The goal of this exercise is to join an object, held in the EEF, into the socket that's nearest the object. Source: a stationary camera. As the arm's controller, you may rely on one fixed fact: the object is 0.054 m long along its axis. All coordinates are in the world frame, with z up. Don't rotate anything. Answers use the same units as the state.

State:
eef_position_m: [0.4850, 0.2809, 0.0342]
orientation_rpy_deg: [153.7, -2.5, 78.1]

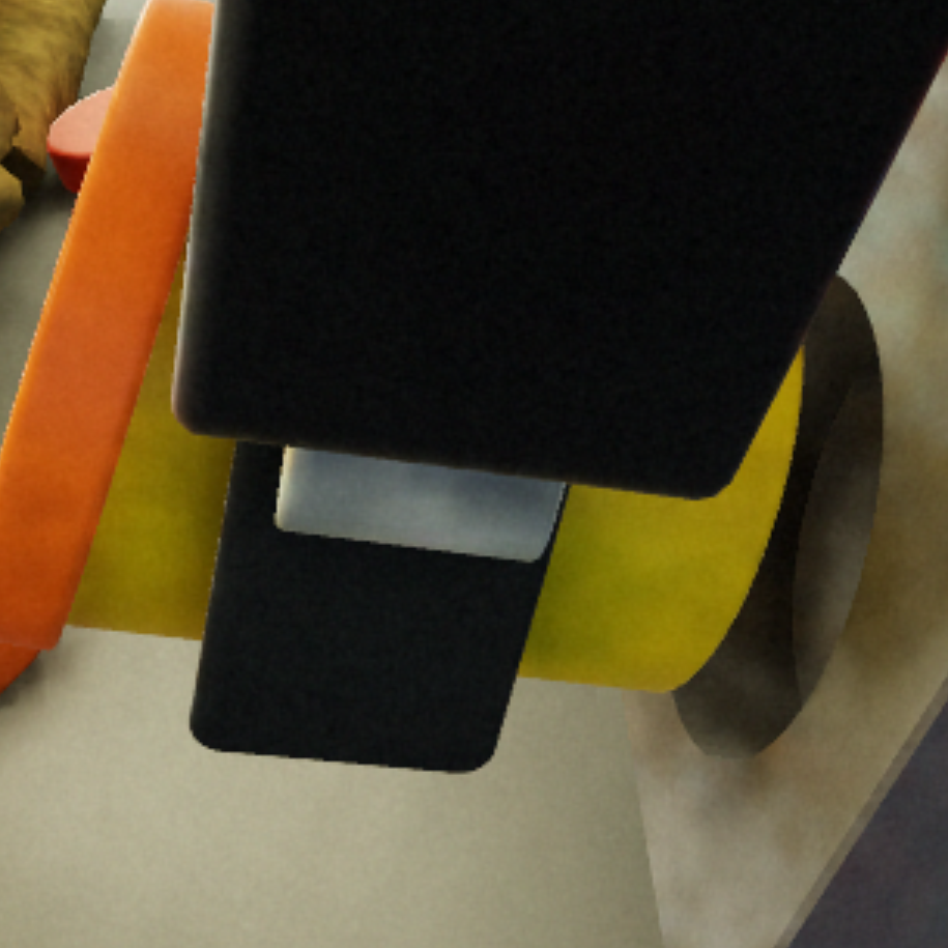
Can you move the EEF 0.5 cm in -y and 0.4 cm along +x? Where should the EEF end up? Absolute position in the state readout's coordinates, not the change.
[0.4890, 0.2759, 0.0342]
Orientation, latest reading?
[153.7, -2.5, 78.1]
